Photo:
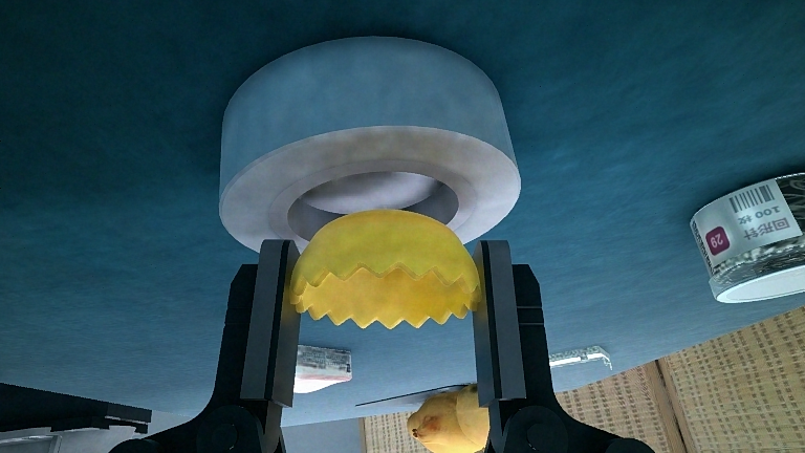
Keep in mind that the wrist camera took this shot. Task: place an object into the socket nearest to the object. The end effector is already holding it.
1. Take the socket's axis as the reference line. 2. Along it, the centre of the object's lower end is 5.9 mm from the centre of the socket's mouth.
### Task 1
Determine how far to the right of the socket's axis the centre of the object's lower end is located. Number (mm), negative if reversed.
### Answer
2.8
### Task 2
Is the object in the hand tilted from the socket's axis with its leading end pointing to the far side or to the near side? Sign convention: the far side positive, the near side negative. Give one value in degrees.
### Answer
0
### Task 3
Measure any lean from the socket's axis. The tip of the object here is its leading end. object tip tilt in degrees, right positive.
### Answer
7
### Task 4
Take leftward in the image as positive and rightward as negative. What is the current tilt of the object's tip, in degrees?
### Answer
-7°
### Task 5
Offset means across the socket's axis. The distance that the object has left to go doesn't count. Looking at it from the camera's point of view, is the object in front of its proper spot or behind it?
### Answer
front
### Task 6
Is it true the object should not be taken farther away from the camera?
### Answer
No
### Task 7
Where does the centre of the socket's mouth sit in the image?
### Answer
(374, 216)
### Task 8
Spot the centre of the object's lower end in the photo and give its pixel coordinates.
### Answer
(386, 231)
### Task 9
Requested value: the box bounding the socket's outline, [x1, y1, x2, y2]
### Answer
[287, 171, 458, 249]
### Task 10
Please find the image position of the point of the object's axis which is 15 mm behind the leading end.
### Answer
(386, 285)
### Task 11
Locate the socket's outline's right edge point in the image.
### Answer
(459, 207)
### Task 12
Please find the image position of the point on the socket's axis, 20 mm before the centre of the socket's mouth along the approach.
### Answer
(381, 286)
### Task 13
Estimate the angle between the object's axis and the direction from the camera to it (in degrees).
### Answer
66
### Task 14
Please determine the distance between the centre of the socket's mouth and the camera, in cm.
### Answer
13.5 cm
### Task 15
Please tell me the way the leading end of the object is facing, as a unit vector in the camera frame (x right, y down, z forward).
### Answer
[0.00, -0.91, 0.42]
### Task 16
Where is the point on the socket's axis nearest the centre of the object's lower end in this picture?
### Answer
(376, 236)
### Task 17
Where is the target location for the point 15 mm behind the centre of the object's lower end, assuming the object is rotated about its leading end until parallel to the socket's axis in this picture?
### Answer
(392, 285)
